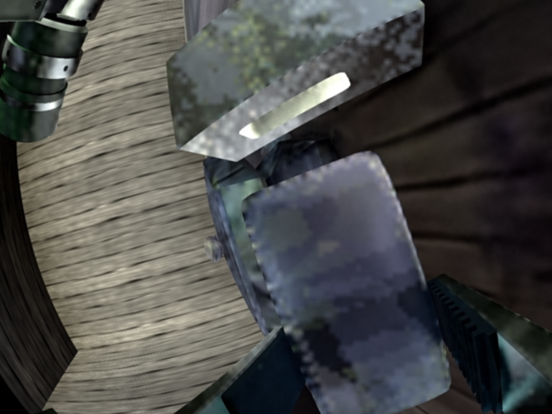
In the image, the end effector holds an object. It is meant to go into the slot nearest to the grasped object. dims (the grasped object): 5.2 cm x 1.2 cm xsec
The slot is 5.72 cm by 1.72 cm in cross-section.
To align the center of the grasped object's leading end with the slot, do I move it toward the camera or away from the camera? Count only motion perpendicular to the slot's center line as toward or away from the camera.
Away

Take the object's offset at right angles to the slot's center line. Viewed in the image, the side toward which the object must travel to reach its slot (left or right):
Right

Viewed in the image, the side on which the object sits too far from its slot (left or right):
Left

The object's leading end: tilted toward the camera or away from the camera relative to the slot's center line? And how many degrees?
Away, 0.5°

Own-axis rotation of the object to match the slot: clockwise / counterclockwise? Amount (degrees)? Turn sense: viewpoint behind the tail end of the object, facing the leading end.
Counterclockwise, 15.4°

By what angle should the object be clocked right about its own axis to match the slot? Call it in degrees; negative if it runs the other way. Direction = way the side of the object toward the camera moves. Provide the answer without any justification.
-15.4

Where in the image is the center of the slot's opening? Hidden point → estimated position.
(293, 108)

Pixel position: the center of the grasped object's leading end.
(307, 175)

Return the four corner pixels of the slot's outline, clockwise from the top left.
(235, 132), (343, 69), (352, 86), (255, 140)

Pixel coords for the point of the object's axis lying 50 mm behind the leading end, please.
(355, 308)

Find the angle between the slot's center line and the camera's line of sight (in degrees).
61.3°

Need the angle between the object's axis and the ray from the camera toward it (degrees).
76.5°

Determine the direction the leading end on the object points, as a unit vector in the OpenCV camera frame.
[-0.33, -0.92, 0.22]

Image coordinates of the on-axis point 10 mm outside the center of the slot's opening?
(301, 125)

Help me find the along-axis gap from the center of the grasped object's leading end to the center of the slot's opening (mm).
36.4 mm

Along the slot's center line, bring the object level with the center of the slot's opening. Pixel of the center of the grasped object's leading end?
(274, 93)

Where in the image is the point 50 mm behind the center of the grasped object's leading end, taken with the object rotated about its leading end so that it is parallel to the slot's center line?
(358, 307)
